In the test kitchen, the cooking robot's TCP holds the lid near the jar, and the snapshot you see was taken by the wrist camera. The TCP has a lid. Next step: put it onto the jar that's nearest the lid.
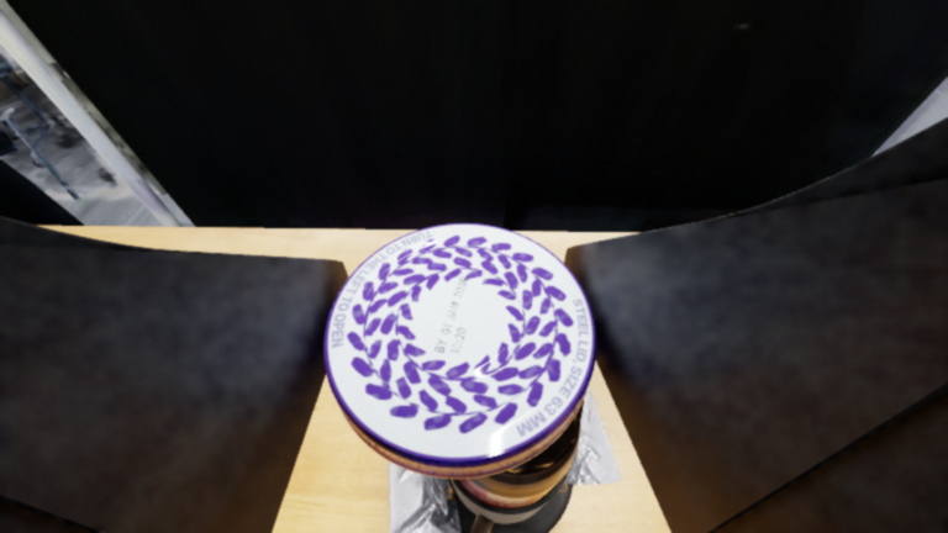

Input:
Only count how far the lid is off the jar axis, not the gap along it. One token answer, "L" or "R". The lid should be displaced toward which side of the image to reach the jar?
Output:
R
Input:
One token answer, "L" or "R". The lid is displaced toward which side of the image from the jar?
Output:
L
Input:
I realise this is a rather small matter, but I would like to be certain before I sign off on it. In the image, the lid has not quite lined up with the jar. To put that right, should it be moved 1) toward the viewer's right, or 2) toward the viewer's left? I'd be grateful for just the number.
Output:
1
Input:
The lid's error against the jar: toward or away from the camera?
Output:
Toward
